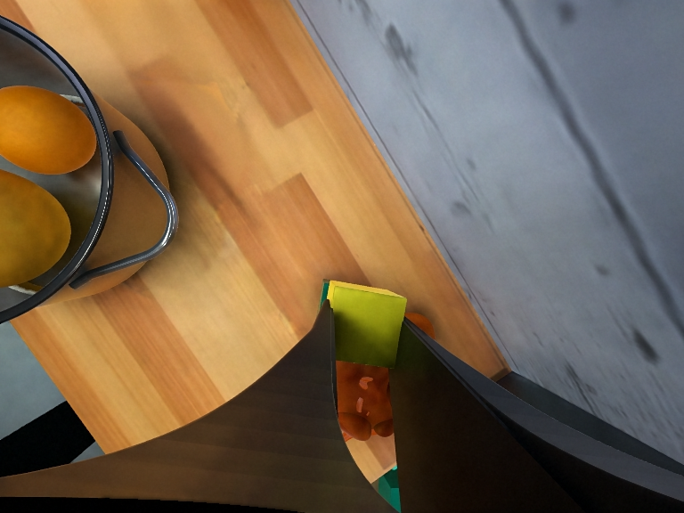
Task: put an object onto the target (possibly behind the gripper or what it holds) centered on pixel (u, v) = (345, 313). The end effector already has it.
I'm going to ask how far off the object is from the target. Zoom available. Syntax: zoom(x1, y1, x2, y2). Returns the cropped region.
zoom(280, 260, 410, 390)
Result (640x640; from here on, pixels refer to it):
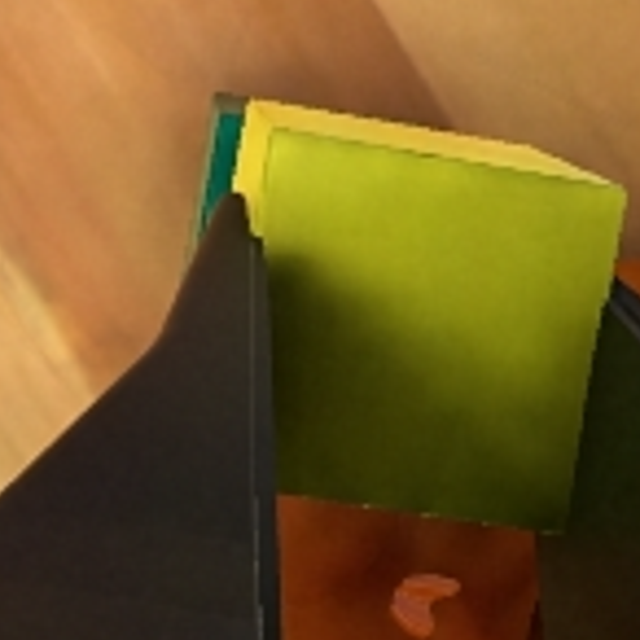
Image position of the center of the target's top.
[325, 260]
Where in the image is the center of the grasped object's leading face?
[367, 262]
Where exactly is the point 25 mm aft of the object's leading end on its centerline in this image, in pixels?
[412, 322]
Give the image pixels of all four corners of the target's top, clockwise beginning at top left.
[218, 111], [472, 152], [429, 407], [174, 371]
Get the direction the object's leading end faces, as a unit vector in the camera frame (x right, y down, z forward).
[-0.10, 0.00, 0.99]
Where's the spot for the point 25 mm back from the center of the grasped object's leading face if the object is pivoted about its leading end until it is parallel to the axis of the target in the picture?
[409, 325]
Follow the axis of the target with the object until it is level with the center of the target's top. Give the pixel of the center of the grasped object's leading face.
[343, 226]
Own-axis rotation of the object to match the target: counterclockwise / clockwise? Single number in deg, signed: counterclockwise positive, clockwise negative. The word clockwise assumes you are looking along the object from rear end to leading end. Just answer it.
1
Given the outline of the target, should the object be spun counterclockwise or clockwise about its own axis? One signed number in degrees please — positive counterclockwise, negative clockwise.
1
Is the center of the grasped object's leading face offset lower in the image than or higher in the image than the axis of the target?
Higher
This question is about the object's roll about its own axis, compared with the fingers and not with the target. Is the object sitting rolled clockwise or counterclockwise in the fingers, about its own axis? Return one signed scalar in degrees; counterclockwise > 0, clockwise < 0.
1
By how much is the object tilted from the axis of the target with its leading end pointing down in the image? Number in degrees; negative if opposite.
1
